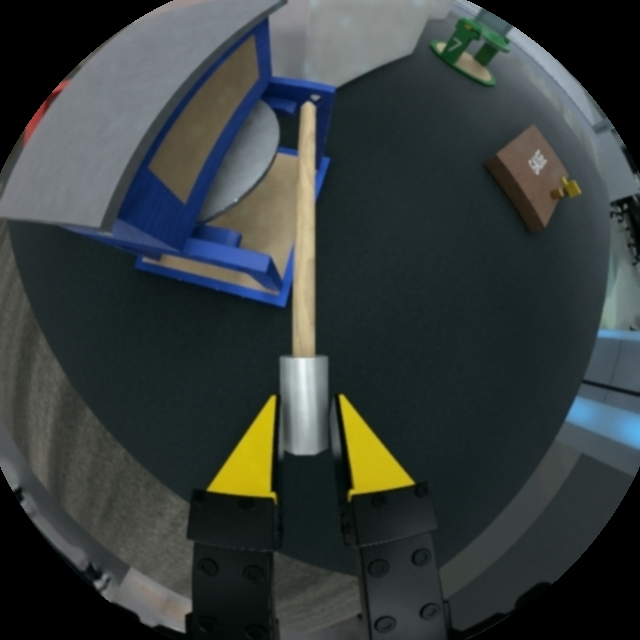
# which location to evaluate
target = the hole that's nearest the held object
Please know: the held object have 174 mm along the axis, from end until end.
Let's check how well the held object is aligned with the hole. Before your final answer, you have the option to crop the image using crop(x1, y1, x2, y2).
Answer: crop(250, 50, 350, 150)
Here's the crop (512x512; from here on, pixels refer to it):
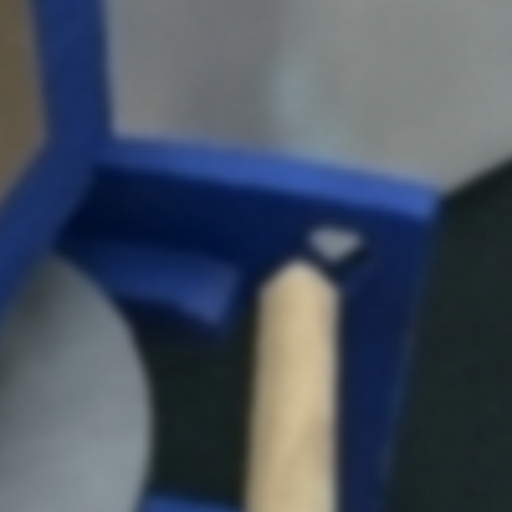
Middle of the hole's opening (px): [332, 262]
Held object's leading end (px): [299, 274]
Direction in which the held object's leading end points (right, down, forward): [0.00, -1.00, 0.09]
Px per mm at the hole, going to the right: 7.9
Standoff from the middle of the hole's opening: 14.8 mm
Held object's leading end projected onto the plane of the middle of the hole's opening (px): [334, 207]

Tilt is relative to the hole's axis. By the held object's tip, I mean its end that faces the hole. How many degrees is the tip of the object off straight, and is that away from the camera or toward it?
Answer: 11°, away from the camera

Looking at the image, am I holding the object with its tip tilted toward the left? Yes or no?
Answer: Yes

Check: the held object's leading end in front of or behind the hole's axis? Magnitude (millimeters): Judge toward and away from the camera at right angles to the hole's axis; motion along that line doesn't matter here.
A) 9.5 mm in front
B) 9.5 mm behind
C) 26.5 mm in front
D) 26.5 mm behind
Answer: A

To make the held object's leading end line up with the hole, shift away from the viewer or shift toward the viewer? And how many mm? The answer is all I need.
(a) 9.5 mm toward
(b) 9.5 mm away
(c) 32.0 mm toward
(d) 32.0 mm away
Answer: b
